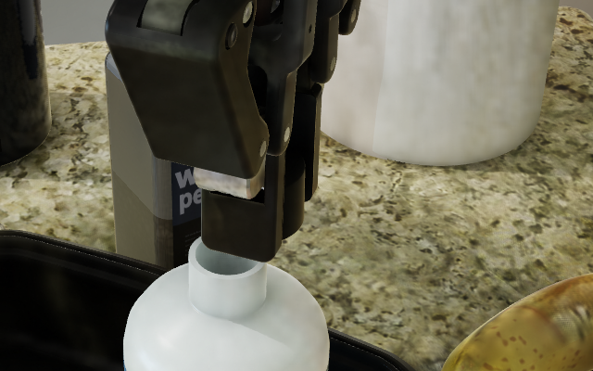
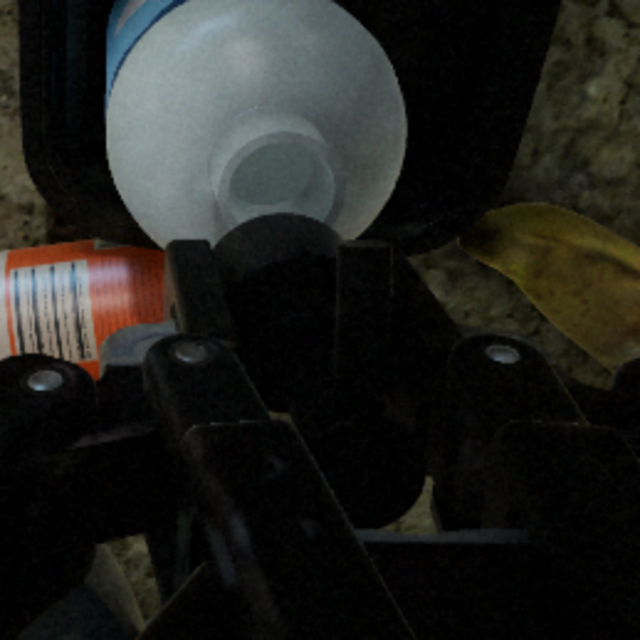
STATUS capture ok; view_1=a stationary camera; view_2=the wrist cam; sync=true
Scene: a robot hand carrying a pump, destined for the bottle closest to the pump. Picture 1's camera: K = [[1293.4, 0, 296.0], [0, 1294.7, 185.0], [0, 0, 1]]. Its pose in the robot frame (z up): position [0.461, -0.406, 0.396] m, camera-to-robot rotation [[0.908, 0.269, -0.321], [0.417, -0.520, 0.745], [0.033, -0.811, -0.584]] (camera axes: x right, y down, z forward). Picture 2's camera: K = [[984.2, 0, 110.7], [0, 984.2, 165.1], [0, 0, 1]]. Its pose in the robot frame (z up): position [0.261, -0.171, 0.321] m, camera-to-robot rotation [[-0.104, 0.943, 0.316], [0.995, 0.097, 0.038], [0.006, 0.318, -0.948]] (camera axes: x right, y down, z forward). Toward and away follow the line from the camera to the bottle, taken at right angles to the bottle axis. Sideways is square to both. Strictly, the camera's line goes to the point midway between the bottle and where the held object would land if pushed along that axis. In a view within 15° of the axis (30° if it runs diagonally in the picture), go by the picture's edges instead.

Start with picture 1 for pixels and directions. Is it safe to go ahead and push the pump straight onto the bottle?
Not yet. Move the pump 8 mm to the left and 7 mm away from the viewer. Then guide it straight on.
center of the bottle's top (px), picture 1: [228, 253]
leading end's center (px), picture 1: [256, 217]
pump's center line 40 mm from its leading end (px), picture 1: [257, 99]
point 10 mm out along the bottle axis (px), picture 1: [228, 227]
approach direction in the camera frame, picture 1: [-0.03, 0.81, 0.58]
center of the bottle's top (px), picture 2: [281, 193]
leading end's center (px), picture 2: [278, 286]
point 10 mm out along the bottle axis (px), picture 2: [291, 212]
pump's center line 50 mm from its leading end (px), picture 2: [350, 456]
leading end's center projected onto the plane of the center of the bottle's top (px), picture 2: [262, 243]
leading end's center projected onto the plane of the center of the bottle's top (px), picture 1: [255, 267]
